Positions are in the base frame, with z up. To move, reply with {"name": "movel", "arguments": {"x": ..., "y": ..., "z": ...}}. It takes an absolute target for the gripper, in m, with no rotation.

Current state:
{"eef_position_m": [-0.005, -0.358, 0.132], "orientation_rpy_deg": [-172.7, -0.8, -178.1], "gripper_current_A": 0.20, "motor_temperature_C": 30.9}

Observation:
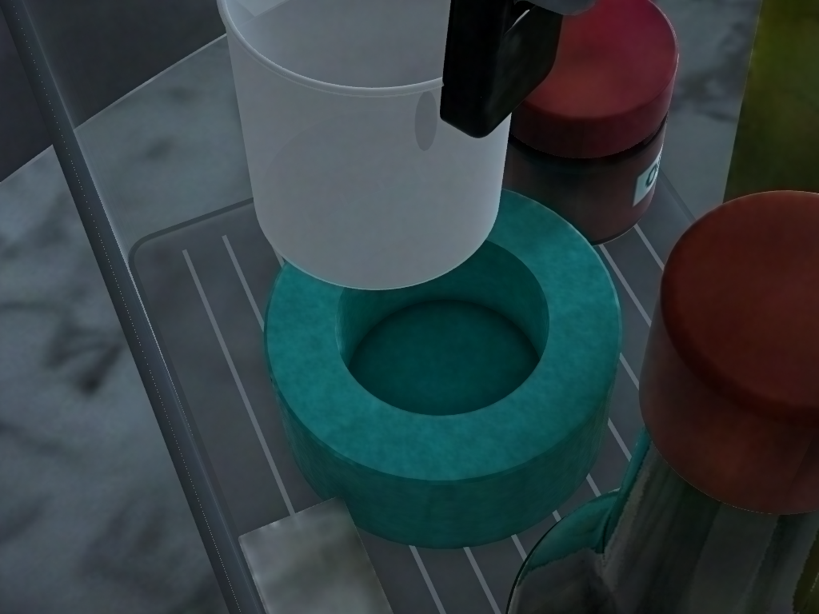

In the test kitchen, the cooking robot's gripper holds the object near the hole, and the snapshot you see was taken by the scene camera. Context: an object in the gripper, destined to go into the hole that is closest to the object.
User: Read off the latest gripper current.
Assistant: 0.20 A
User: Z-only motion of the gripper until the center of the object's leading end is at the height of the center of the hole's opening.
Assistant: {"name": "movel", "arguments": {"x": -0.005, "y": -0.358, "z": 0.074}}
